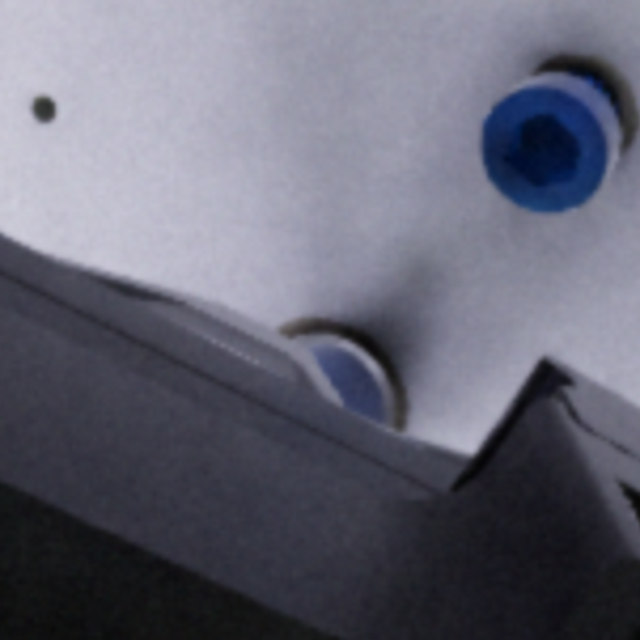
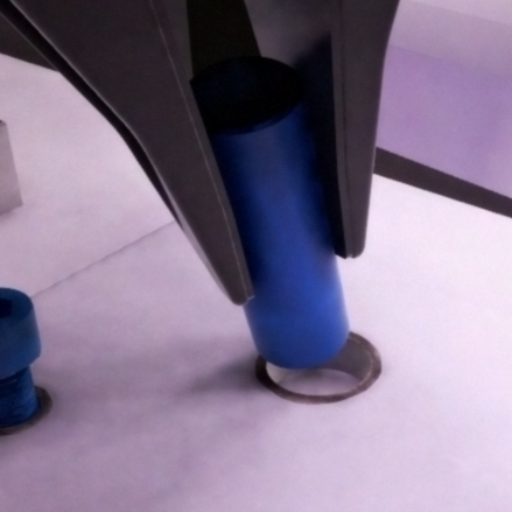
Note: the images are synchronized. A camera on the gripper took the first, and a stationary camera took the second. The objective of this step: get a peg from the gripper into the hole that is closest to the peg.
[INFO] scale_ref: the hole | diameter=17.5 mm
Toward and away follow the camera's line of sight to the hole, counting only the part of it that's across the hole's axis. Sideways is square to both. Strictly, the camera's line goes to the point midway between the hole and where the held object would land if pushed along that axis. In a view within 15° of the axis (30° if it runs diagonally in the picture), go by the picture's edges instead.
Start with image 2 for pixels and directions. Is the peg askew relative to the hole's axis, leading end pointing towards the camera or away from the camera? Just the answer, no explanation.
Away

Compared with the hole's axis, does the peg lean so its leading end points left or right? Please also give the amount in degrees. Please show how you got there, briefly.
Leading end at [302, 332]
30 mm back along its center line: [268, 199]
If it were straight, that would be at [297, 166]
The difference has a component of 29.1 px left
At about 6.95 px/mm, that's 29.1 / 6.95 = 4.2 mm
Its back end leans asin(4.2 / 30) = 8° that way, so its leading end points right
Answer: 8° right
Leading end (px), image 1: [324, 409]
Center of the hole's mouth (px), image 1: [327, 399]
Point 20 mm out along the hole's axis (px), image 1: [263, 469]
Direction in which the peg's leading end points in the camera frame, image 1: [0.48, -0.11, 0.87]
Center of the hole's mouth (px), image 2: [318, 363]
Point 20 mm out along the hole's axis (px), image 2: [317, 261]
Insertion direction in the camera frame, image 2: [-0.04, 0.82, 0.57]
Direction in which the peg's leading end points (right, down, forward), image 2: [0.07, 0.63, 0.78]
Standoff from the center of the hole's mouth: 6.4 mm
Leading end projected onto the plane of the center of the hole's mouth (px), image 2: [302, 363]
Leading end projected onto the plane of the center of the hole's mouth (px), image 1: [342, 388]

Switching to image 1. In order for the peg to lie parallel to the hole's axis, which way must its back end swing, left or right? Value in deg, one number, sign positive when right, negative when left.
14
